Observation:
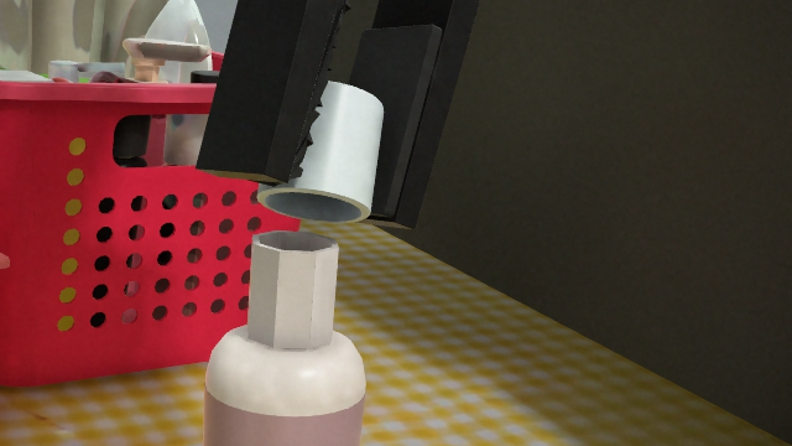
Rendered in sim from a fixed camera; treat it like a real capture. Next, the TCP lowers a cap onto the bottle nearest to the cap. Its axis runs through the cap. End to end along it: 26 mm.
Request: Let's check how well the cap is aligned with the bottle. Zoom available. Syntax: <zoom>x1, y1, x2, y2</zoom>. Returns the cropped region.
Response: <zoom>220, 60, 470, 310</zoom>
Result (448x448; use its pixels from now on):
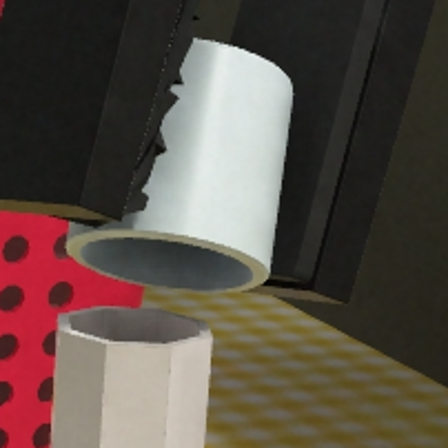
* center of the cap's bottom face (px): x=166, y=264
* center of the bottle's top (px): x=134, y=325
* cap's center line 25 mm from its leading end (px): x=194, y=79
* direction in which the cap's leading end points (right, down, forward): [-0.12, 0.96, -0.26]
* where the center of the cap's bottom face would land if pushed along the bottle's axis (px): x=162, y=329
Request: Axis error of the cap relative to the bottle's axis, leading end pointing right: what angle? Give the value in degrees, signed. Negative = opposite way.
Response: -4
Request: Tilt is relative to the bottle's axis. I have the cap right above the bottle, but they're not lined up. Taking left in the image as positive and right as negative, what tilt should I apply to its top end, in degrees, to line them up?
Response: 4°
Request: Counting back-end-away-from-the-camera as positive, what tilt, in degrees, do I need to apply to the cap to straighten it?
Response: -28 degrees
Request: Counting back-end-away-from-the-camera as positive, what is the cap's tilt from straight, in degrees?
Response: 28 degrees
